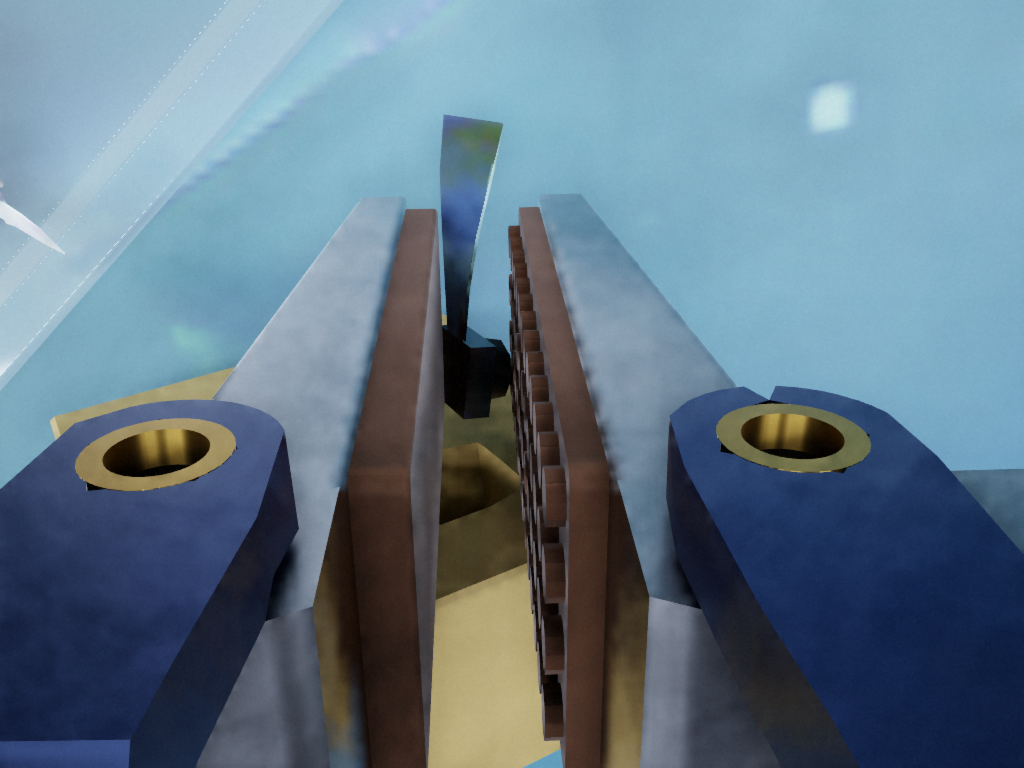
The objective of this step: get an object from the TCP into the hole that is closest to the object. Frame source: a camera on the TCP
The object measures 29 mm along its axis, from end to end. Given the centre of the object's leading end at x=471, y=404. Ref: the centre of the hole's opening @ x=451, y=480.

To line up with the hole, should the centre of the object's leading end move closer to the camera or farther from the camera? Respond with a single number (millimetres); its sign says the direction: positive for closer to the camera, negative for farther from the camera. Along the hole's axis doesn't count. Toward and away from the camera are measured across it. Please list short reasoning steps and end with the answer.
Leading end at x=471, y=404, hole at x=451, y=480
Gap along the axis ≈ 4.5 mm
Pushed straight in, it lands at x=476, y=442
Its miss has a component of 34.1 px farther from the camera
Scale that way ≈ 4.84 px/mm
Offset = 34.1 / 4.84 = 7.0 mm
Answer: 7.0
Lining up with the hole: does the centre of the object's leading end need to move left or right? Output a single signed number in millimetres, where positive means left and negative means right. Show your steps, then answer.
Leading end at x=471, y=404, hole at x=451, y=480
Gap along the axis ≈ 4.5 mm
Pushed straight in, it lands at x=476, y=442
Its miss has a component of 29.5 px right
Scale that way ≈ 9.89 px/mm
Offset = 29.5 / 9.89 = 3.0 mm
Answer: 3.0
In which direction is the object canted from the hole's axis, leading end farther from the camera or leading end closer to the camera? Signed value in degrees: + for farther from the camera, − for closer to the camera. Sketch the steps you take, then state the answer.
If it were straight, the object would be seen about 64° from end-on
It's seen about 68° from end-on
Its back end leans 68 - 64 = 4° farther from the camera, so its leading end points closer to the camera
Answer: -4
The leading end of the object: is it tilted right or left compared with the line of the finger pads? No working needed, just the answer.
Left
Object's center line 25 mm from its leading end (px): x=491, y=158
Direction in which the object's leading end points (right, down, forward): [-0.09, 0.93, 0.36]
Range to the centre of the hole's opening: 10.0 cm
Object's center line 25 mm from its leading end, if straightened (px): x=442, y=162
